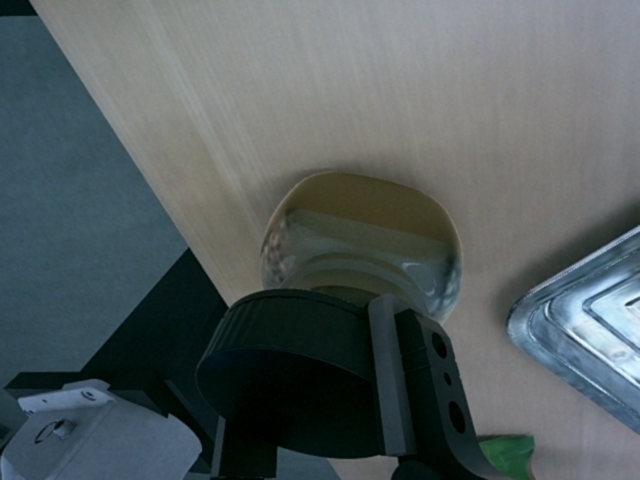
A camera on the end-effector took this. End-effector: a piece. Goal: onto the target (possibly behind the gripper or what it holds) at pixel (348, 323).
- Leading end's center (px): [311, 354]
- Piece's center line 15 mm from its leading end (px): [300, 397]
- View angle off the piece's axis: 59°
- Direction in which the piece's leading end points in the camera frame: [0.21, -0.62, 0.76]
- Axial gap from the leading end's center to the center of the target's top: 22.3 mm
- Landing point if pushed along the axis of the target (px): [323, 307]

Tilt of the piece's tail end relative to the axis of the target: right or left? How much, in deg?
Left, 1°

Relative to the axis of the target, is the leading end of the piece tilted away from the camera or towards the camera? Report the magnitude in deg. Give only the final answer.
Towards, 5°

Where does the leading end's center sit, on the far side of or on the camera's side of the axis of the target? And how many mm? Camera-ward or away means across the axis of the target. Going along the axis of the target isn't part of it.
Camera's side, 5.9 mm

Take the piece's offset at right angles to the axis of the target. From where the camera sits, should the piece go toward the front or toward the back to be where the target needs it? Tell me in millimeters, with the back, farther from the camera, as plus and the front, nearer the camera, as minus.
+5.9 mm

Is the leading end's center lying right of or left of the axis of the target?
Left

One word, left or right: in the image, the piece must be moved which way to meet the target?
right
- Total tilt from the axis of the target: 5°
